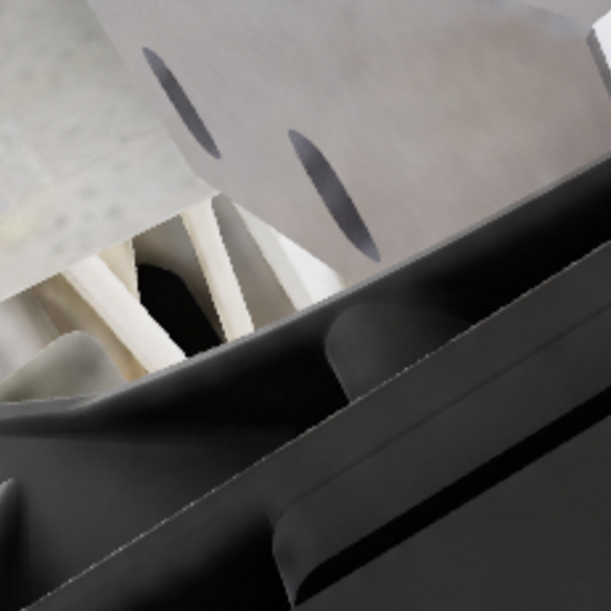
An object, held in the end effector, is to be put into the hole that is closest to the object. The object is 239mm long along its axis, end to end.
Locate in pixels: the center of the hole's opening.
(334, 196)

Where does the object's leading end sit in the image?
(120, 375)

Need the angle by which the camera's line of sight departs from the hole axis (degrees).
75°

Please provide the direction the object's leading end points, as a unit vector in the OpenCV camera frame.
[0.80, -0.59, 0.15]

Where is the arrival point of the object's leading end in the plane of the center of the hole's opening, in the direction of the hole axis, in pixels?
(348, 189)

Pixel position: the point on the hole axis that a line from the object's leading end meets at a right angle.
(115, 375)

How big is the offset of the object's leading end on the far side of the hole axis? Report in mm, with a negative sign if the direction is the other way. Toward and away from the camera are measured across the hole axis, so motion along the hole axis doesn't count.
-6.9

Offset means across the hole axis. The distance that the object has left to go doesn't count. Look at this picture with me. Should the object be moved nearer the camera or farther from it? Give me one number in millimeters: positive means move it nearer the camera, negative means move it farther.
-6.9 mm

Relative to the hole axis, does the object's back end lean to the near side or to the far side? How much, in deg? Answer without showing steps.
Near side, 1°

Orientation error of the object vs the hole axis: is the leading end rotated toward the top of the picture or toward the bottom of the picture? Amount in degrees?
Down, 2°
